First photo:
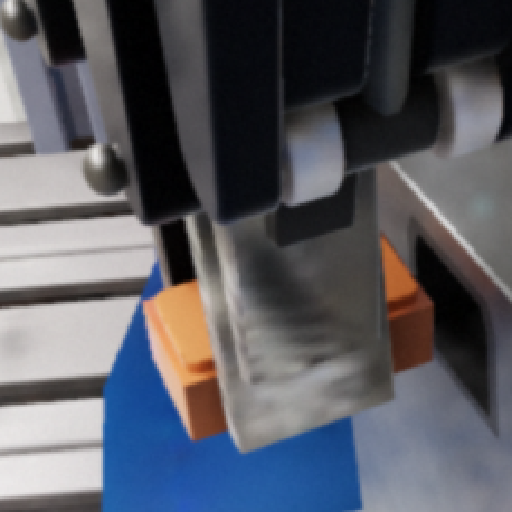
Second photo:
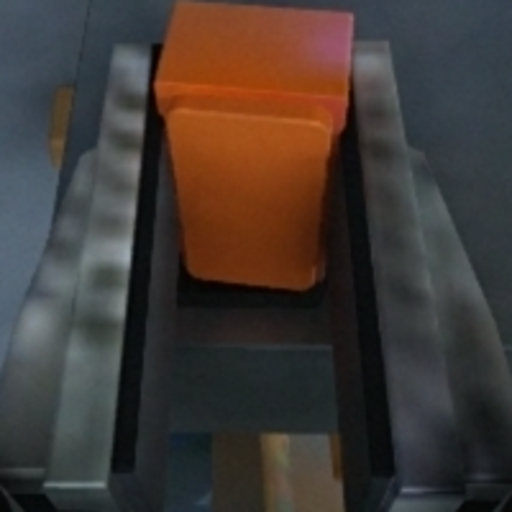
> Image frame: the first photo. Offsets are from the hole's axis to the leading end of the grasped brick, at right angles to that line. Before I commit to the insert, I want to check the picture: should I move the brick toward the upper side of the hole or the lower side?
Move it toward the lower side in the picture.
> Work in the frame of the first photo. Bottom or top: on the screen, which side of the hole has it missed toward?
top
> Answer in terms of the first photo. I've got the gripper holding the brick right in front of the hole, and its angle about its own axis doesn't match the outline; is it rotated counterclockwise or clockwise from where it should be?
It's rotated 7° clockwise from where it should be.
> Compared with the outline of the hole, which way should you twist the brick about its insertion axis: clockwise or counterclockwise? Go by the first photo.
Twist it counterclockwise.
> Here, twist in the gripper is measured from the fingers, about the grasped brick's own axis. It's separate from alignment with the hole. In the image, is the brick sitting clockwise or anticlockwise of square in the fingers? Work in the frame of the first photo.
clockwise
